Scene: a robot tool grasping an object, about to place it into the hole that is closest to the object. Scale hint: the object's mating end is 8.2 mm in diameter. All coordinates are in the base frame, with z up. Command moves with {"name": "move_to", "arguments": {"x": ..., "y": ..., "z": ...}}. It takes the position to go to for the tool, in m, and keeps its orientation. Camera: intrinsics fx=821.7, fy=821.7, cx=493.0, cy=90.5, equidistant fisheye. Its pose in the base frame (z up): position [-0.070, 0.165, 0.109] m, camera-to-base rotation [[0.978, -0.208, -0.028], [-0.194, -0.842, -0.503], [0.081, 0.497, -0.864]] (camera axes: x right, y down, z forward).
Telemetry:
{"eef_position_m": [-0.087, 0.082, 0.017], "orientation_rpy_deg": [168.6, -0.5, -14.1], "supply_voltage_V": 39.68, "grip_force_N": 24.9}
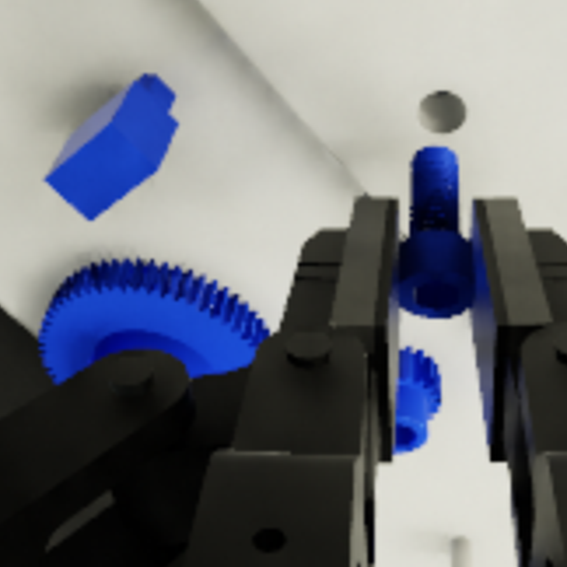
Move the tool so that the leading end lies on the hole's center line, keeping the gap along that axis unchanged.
{"name": "move_to", "arguments": {"x": -0.085, "y": 0.085, "z": 0.017}}
